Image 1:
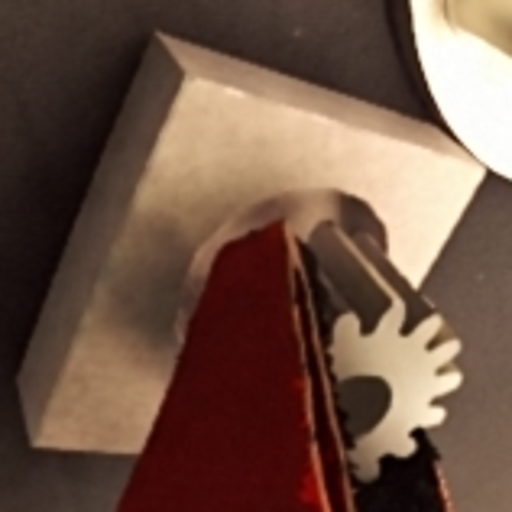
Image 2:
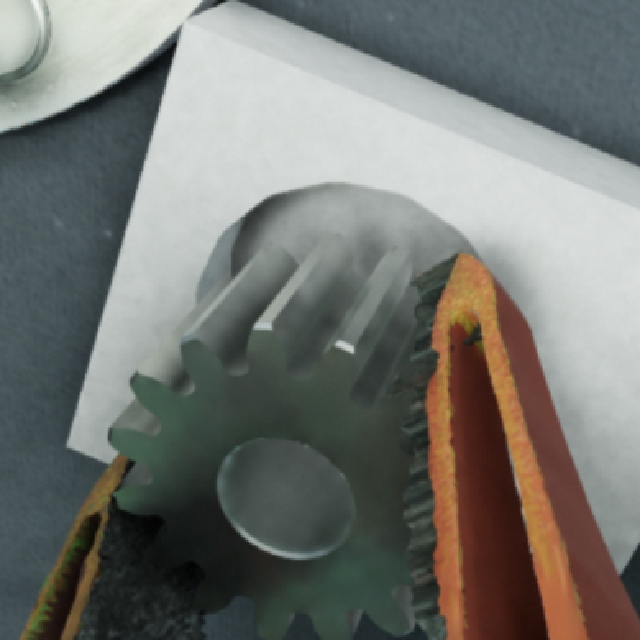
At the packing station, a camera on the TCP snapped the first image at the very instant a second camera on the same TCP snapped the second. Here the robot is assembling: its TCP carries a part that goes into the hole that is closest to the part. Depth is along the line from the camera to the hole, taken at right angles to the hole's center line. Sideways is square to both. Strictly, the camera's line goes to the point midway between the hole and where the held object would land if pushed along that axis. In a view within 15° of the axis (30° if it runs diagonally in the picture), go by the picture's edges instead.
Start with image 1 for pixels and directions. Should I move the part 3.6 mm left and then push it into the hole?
Not yet. That move goes the wrong way. Swing the part's back end 4.0° to the far side, pivoting on its leading end. Shift the part 3.6 mm right. Then slide it straight in.
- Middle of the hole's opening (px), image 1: [288, 286]
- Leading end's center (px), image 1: [286, 319]
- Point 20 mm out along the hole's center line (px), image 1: [336, 355]
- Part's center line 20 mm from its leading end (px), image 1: [333, 390]
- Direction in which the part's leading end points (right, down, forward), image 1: [-0.39, -0.38, 0.84]
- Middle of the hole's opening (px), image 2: [348, 336]
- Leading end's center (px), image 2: [348, 384]
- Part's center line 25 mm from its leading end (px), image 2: [286, 497]
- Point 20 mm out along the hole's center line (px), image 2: [312, 409]
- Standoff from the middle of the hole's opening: 7.1 mm
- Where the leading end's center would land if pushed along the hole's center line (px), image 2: [360, 359]
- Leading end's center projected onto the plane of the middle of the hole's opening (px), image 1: [271, 295]
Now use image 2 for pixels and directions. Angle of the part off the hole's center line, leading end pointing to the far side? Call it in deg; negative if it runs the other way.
-3.3
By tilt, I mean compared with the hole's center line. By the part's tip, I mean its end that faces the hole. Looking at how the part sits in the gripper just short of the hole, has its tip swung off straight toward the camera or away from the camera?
Its tip has swung 3.3° toward the camera.
